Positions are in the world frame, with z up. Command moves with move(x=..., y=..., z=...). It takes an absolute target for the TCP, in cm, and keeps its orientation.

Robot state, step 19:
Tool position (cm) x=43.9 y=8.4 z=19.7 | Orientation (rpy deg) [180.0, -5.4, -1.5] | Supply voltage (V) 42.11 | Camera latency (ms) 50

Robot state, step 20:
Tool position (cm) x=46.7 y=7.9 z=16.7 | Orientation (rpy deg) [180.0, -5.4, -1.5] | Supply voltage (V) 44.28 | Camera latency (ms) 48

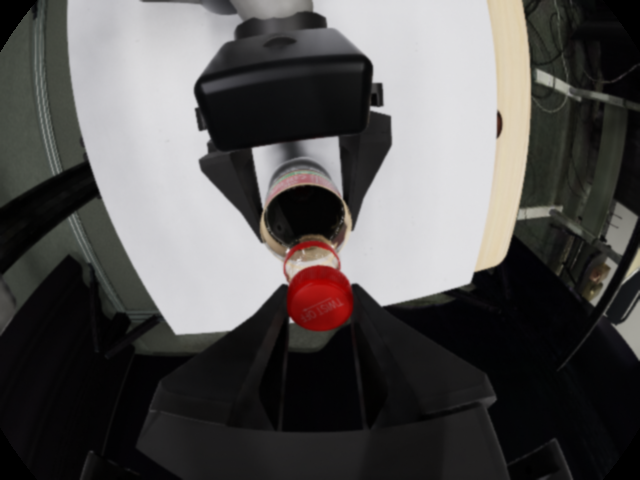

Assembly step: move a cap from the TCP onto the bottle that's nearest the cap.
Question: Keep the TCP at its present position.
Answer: move(x=46.7, y=7.9, z=16.7)

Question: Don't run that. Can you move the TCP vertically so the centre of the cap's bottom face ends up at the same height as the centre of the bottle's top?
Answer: move(x=46.7, y=7.9, z=16.0)
